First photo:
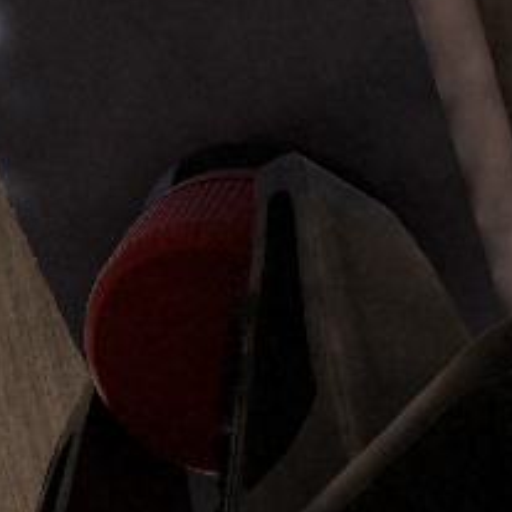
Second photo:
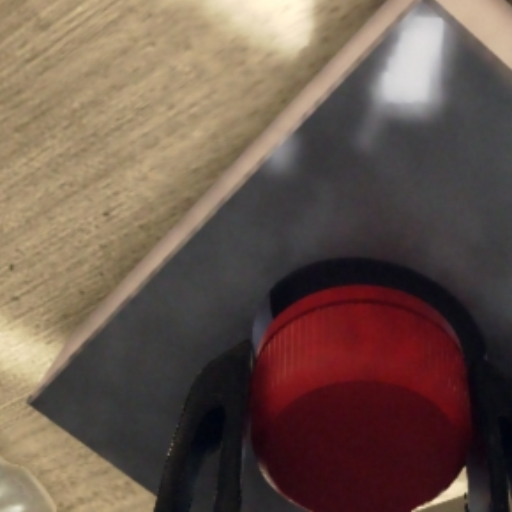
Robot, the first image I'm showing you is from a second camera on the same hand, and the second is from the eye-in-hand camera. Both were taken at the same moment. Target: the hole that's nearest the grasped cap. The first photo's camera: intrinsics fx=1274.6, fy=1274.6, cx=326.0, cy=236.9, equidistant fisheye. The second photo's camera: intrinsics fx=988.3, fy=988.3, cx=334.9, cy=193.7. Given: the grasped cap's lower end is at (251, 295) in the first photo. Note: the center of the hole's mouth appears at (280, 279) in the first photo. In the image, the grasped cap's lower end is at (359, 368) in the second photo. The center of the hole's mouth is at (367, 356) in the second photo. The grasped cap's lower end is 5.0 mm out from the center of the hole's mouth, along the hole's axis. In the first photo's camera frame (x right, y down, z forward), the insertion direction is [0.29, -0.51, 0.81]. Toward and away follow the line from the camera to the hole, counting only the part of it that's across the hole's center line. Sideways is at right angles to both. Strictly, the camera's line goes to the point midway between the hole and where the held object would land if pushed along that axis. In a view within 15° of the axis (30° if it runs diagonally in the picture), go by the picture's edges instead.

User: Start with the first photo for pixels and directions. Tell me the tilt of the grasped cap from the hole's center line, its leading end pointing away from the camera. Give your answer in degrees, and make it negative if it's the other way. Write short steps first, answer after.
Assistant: If it were straight, the grasped cap would be seen about 40° from end-on
It's seen about 29° from end-on
Its rear end leans 40 - 29 = 11° nearer to the camera, so its leading end points further from the camera
=> 11
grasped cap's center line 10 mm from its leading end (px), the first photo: (230, 334)
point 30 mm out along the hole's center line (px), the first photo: (183, 442)
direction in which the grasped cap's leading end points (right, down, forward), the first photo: [0.18, -0.38, 0.91]
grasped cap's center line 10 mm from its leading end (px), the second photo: (360, 416)
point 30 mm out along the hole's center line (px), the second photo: (325, 507)
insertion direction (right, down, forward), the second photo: [0.21, -0.51, 0.84]
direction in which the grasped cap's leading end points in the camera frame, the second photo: [0.01, -0.52, 0.85]
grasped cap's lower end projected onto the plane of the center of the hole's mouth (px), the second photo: (365, 346)
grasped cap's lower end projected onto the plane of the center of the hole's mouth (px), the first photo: (266, 272)

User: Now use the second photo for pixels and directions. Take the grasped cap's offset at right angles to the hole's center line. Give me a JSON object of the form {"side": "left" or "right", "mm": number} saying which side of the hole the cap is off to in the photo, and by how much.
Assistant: {"side": "left", "mm": 0.7}

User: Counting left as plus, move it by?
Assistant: -0.7 mm
